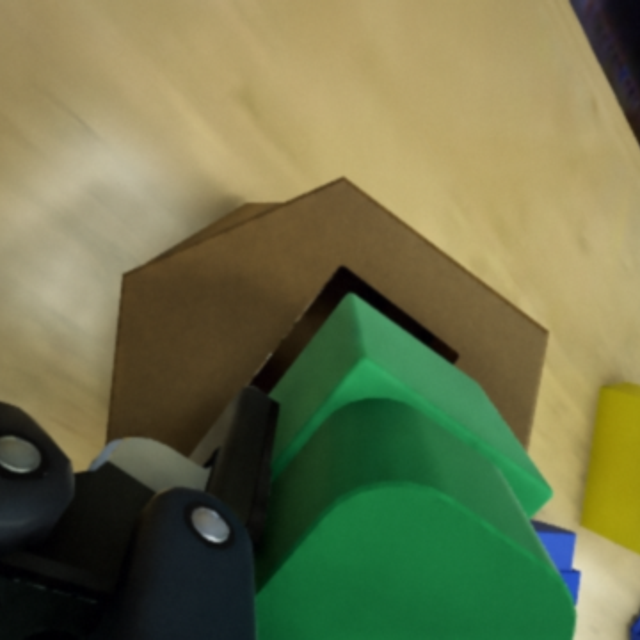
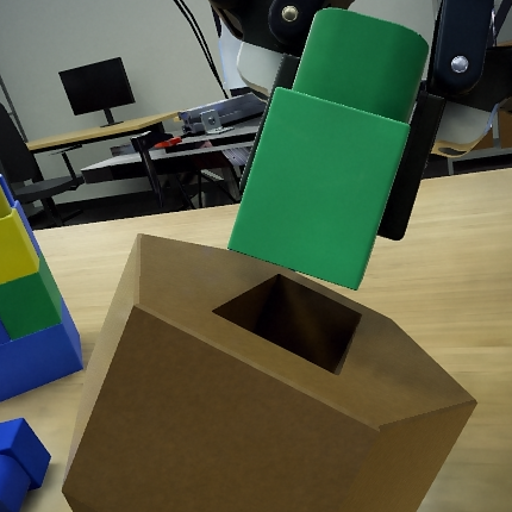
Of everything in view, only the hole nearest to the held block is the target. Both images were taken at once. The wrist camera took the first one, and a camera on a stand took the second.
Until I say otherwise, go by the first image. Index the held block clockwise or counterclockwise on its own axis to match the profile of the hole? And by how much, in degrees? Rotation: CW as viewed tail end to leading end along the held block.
1 degree clockwise
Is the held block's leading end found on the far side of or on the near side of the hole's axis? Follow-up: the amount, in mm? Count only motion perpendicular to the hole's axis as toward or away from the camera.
3.5 mm to the far side
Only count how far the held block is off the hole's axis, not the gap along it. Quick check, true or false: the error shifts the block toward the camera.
False
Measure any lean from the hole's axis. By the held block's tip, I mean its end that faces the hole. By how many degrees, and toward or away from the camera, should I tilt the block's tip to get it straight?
9 degrees, away from the camera.
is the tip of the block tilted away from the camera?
no
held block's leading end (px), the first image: [316, 457]
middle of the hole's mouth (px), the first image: [309, 421]
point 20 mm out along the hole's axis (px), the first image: [302, 449]
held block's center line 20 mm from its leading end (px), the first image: [314, 515]
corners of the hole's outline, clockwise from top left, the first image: [340, 263], [461, 355], [280, 570], [170, 482]
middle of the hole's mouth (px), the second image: [302, 313]
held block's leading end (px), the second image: [308, 266]
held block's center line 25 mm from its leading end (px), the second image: [335, 181]
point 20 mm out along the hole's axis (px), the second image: [331, 250]
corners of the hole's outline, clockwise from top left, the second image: [210, 311], [278, 273], [362, 314], [338, 376]
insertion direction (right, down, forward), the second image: [-0.41, 0.89, 0.20]
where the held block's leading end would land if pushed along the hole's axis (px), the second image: [290, 305]
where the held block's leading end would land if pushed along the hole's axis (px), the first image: [319, 439]
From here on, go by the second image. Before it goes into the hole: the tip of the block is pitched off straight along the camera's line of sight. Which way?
Toward the lens
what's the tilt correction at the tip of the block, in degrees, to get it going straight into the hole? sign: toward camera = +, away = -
-7°
